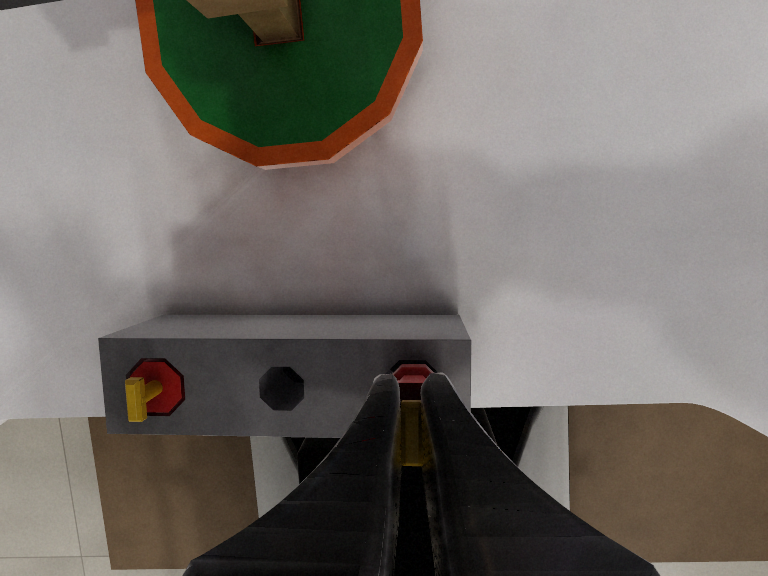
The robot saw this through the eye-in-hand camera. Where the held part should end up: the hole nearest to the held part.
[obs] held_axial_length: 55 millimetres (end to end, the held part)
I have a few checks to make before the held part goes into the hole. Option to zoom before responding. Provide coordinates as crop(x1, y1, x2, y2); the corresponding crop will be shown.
crop(310, 280, 540, 510)
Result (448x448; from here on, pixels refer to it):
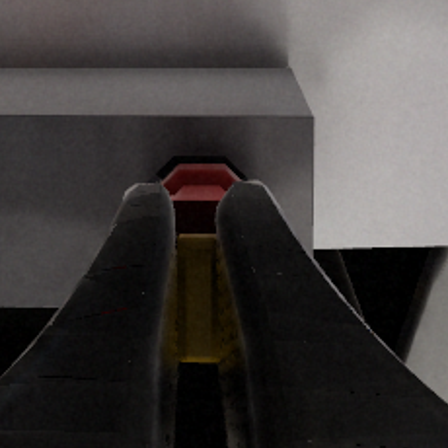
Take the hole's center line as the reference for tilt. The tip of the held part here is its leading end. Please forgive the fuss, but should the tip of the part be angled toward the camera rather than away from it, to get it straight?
Yes
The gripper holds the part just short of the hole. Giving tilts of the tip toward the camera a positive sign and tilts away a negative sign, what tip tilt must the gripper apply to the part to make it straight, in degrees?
+10°
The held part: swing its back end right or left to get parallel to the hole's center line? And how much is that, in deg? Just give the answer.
0°
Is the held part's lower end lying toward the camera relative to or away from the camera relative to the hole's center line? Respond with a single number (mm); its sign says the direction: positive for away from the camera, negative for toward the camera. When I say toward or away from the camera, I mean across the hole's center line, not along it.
-0.6
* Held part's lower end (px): (202, 217)
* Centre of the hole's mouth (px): (199, 214)
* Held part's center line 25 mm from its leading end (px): (201, 248)
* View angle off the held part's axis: 10°
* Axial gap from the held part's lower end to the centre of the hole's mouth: 3.1 mm
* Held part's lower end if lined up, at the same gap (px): (199, 221)
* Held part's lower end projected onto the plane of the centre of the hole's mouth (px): (202, 211)
